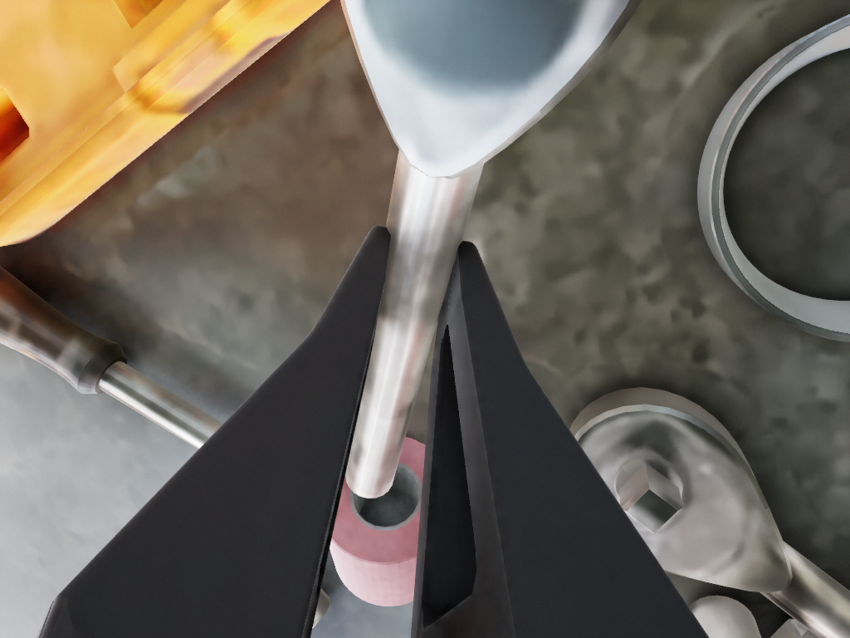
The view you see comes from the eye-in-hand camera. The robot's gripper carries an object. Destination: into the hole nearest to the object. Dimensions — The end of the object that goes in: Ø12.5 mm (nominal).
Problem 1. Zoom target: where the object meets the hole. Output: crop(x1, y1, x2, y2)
crop(280, 370, 460, 550)
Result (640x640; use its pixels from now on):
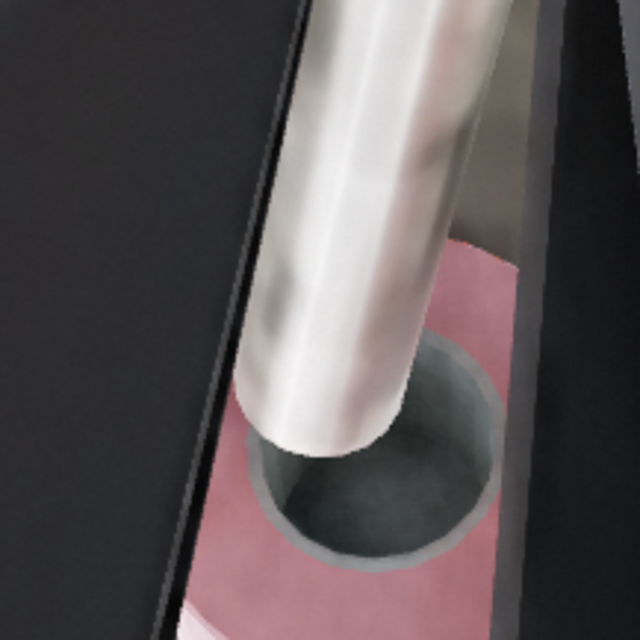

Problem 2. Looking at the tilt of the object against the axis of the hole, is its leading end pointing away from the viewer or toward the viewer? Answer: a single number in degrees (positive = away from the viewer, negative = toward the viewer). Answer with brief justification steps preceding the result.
Leading end at (316, 390)
30 mm back along its center line: (372, 143)
If it were straight, that would be at (288, 187)
The difference has a component of 37.1 px away from the viewer
At about 13.52 px/mm, that's 37.1 / 13.52 = 2.7 mm
Its back end leans asin(2.7 / 30) = 5° that way, so its leading end points toward the viewer
So: -5

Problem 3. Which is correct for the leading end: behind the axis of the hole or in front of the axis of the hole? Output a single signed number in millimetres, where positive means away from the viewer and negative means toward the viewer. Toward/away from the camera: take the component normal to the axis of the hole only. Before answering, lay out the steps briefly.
Leading end at (316, 390), hole at (377, 442)
Gap along the axis ≈ 8.5 mm
Pushed straight in, it lands at (323, 438)
Its miss has a component of 12.0 px away from the viewer
Scale that way ≈ 12.28 px/mm
Offset = 12.0 / 12.28 = 1.0 mm
So: 1.0

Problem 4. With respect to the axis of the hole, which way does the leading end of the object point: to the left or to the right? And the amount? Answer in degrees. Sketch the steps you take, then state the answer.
Leading end at (316, 390)
30 mm back along its center line: (372, 143)
If it were straight, that would be at (288, 187)
The difference has a component of 89.0 px to the right
At about 15.63 px/mm, that's 89.0 / 15.63 = 5.7 mm
Its back end leans asin(5.7 / 30) = 11° that way, so its leading end points to the left
So: left, 11°
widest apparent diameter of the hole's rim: 237 px
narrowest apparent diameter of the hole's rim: 221 px
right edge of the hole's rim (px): (494, 425)
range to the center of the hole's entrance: 17.7 cm
